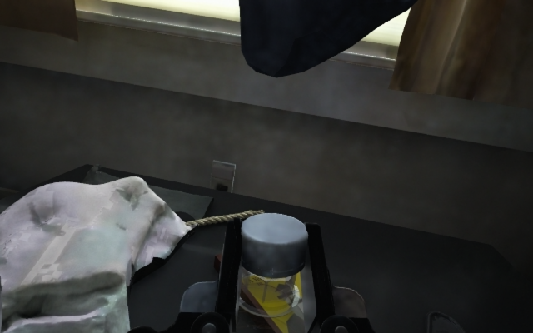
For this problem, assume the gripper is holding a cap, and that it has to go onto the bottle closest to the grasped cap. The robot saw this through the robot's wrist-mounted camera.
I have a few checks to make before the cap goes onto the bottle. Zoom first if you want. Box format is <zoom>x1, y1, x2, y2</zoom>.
<zoom>210, 200, 320, 310</zoom>
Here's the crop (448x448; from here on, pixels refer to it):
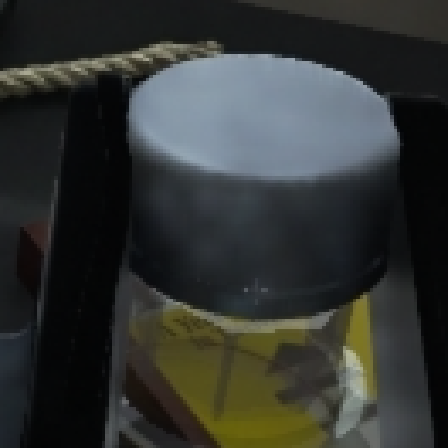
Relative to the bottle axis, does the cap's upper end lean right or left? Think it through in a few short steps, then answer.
Lower end at [253, 233]
10 mm back along its center line: [259, 147]
If it were straight, that would be at [269, 149]
The difference has a component of 10.3 px left
At about 9.95 px/mm, that's 10.3 / 9.95 = 1.0 mm
Its upper end leans asin(1.0 / 10) = 6° that way, so its lower end points right
So: left
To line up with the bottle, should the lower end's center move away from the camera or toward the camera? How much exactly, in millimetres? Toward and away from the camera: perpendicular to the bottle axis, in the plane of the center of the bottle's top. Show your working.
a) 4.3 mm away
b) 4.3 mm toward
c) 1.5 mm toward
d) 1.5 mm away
Lower end at [253, 233], bottle at [246, 259]
Gap along the axis ≈ 2.1 mm
Pushed straight on, it lands at [249, 250]
Its miss has a component of 8.8 px away from the camera
Scale that way ≈ 5.82 px/mm
Offset = 8.8 / 5.82 = 1.5 mm
So: c
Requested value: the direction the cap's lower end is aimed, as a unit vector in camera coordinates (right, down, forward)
[-0.06, 0.96, 0.28]
